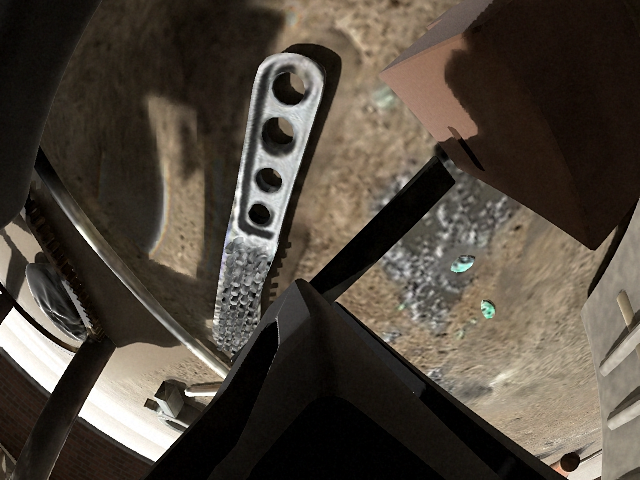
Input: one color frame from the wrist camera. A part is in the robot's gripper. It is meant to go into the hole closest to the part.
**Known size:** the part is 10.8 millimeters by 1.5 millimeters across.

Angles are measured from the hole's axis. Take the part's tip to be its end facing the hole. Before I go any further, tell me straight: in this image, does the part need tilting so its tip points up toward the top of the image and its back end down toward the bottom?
No
